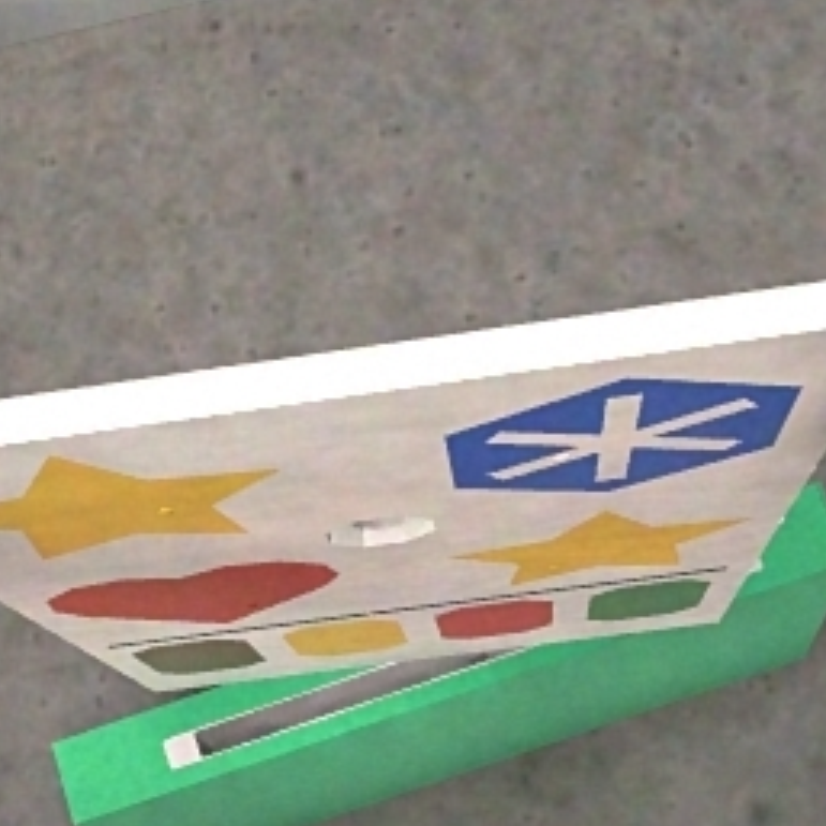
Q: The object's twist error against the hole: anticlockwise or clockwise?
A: The twist error is clockwise.
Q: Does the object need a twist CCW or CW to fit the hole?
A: It needs a 12.2° twist CCW.
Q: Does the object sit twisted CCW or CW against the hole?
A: It sits twisted 12.2° CW.
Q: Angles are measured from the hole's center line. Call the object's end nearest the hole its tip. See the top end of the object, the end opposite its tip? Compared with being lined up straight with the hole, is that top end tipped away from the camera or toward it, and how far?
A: Toward the camera, 6.7 degrees.
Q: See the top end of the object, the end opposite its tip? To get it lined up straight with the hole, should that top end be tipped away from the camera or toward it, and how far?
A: Away from the camera, 6.7 degrees.
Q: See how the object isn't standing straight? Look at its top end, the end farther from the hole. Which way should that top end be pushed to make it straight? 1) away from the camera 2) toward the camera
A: 1
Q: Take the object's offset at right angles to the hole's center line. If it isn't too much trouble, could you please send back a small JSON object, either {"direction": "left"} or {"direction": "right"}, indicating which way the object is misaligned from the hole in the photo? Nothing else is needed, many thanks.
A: {"direction": "left"}
